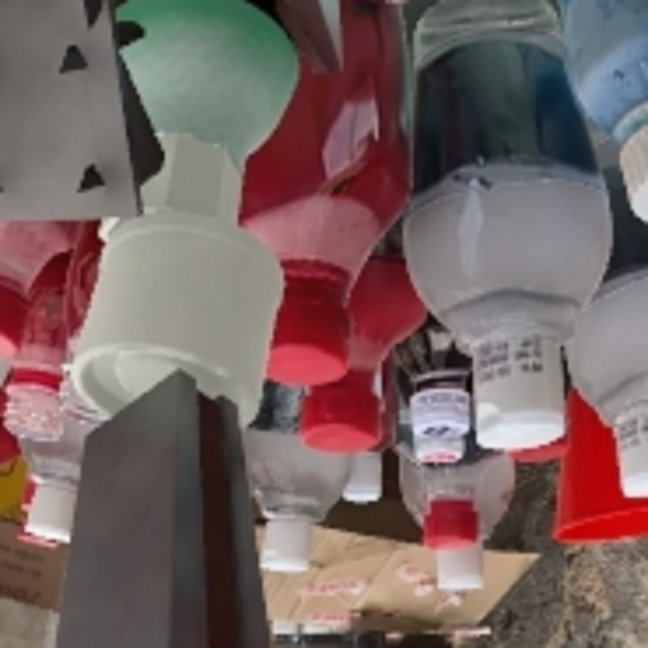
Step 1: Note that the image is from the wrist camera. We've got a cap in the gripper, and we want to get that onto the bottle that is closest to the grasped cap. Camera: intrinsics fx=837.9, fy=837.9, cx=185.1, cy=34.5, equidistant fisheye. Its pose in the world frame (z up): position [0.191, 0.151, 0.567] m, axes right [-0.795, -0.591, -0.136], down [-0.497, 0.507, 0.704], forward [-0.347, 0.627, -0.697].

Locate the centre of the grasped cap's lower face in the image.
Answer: (194, 267)
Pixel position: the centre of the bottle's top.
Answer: (165, 243)
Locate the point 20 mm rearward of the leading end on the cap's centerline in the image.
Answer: (170, 365)
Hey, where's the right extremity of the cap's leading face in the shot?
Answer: (283, 285)
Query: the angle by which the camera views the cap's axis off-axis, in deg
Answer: 53°
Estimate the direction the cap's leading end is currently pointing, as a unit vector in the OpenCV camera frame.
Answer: [0.19, -0.59, 0.79]
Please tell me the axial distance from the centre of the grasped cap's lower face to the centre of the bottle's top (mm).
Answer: 10.7 mm
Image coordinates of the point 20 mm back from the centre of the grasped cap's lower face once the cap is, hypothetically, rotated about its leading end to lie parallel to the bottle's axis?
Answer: (177, 374)
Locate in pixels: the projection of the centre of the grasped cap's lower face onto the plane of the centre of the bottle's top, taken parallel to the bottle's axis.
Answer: (202, 215)
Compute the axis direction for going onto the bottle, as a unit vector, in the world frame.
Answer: [0.00, 0.00, -1.00]
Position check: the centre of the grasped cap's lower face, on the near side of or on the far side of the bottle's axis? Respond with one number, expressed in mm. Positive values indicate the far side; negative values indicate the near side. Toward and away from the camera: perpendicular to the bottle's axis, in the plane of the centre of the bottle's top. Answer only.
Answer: -11.9
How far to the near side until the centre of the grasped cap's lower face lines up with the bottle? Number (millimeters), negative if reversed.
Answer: -11.9
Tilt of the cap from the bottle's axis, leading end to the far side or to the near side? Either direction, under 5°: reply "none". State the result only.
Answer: Far side
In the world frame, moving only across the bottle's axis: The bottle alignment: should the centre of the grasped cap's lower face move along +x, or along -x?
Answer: -x
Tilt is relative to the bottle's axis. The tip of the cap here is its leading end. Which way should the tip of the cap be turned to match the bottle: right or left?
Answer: Left
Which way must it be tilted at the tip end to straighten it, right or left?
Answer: left
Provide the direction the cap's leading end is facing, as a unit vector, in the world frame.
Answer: [-0.13, 0.08, -0.99]
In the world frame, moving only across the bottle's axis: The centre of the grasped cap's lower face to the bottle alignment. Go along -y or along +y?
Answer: +y
